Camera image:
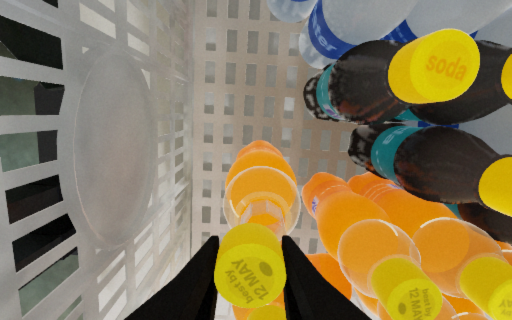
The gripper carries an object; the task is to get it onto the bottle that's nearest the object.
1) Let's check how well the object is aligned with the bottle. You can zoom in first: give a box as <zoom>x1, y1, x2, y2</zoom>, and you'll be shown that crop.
<zoom>170, 170, 300, 300</zoom>
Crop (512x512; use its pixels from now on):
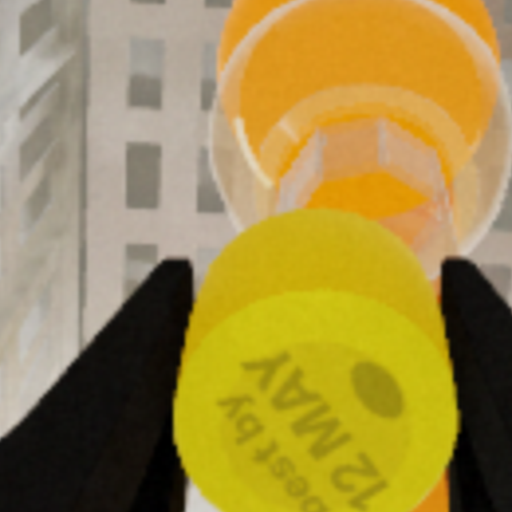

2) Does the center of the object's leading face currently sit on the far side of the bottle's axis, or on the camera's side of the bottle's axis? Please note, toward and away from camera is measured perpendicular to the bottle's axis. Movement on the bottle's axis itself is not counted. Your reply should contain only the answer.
far side

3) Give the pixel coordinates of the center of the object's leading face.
[316, 320]

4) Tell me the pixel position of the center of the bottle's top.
[367, 247]

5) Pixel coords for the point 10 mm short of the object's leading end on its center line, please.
[316, 373]

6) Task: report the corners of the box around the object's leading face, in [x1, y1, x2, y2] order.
[194, 207, 436, 429]

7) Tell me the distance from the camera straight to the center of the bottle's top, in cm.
12.3 cm

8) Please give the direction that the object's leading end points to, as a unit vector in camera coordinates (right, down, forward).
[-0.02, -0.18, 0.98]

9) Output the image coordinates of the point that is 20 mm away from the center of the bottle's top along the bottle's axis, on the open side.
[372, 342]

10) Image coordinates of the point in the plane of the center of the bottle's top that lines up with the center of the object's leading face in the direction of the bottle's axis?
[318, 284]

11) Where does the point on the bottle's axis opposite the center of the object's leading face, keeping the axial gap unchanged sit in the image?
[369, 281]

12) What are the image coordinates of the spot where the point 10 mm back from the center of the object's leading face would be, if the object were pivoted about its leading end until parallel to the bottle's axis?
[313, 373]
